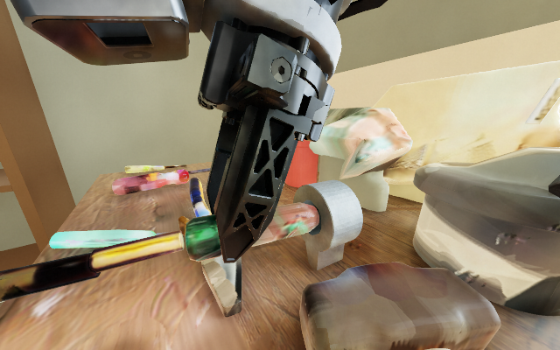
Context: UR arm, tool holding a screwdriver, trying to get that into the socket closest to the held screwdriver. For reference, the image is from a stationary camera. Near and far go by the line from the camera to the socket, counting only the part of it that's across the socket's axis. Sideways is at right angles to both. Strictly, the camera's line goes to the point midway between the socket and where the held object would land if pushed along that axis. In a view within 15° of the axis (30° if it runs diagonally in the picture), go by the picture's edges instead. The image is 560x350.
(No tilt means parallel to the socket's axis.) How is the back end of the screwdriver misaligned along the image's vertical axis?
Tilted up
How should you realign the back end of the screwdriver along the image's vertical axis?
Tilt it down
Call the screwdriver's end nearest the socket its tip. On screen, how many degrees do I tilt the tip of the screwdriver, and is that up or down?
2°, up
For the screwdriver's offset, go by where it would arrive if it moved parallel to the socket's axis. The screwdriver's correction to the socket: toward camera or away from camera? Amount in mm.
Away from camera, 6.9 mm.
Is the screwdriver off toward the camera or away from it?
toward
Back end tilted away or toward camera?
away
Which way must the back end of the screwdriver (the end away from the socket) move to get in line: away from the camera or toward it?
Toward it
